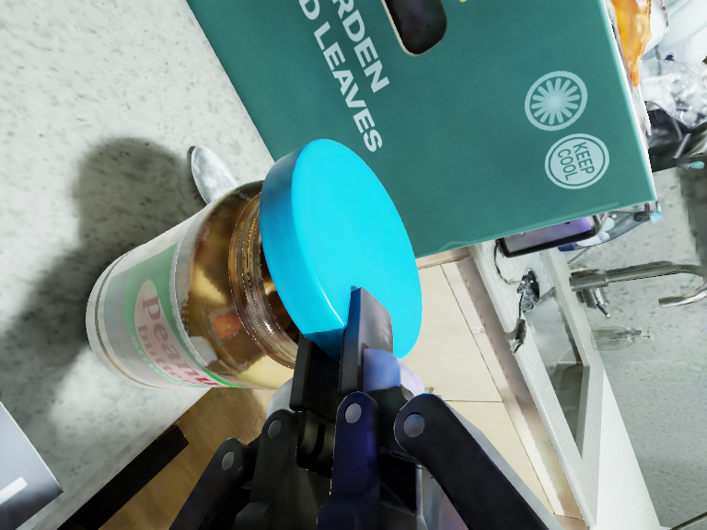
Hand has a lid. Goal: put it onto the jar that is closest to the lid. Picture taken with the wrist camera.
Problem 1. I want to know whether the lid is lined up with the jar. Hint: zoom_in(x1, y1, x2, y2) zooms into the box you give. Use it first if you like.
zoom_in(170, 80, 490, 400)
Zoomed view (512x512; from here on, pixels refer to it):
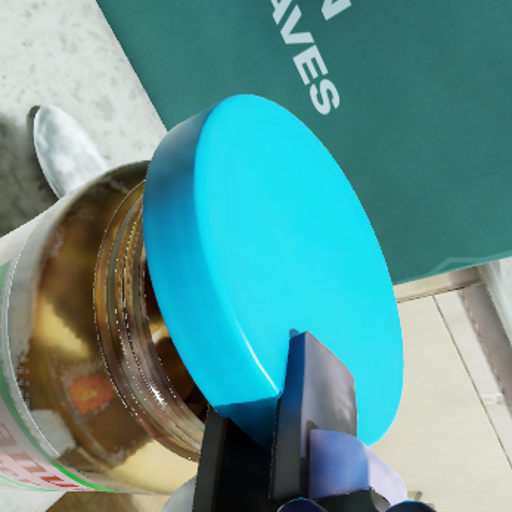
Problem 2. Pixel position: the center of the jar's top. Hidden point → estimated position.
(260,299)
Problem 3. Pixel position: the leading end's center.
(271,283)
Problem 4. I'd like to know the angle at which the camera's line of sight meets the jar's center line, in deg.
47
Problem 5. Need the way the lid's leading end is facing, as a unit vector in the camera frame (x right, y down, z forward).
[-0.82, 0.32, 0.47]
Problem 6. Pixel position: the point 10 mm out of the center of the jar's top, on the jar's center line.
(286,292)
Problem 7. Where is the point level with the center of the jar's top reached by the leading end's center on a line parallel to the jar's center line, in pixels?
(242,291)
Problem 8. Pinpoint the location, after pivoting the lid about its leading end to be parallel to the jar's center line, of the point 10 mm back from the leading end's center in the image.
(299,275)
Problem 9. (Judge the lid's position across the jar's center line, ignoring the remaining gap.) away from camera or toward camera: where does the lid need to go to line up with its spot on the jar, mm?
away from camera, 6.6 mm
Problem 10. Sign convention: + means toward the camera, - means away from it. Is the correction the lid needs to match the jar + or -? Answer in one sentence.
The correction is -.
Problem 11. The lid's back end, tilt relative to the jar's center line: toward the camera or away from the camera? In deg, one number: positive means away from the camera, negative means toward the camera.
+11
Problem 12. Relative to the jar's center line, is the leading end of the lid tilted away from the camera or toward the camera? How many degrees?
11° toward
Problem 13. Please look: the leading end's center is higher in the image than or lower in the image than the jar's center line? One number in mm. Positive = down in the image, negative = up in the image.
-3.6
